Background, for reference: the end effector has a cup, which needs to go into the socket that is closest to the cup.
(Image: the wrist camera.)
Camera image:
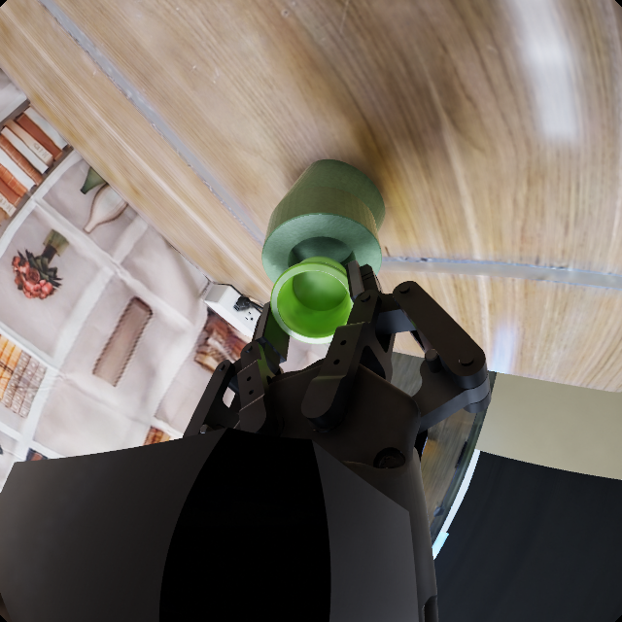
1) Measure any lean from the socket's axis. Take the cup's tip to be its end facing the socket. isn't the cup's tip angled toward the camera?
no

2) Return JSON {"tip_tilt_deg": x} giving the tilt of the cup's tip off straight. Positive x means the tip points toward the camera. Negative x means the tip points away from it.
{"tip_tilt_deg": -26}

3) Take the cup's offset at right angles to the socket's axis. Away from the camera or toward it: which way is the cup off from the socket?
away

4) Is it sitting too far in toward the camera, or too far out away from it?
Too far out away from it

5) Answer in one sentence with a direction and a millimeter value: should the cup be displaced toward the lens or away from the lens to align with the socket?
It should be displaced 7.6 mm toward the lens.

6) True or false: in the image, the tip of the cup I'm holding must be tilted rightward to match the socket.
False
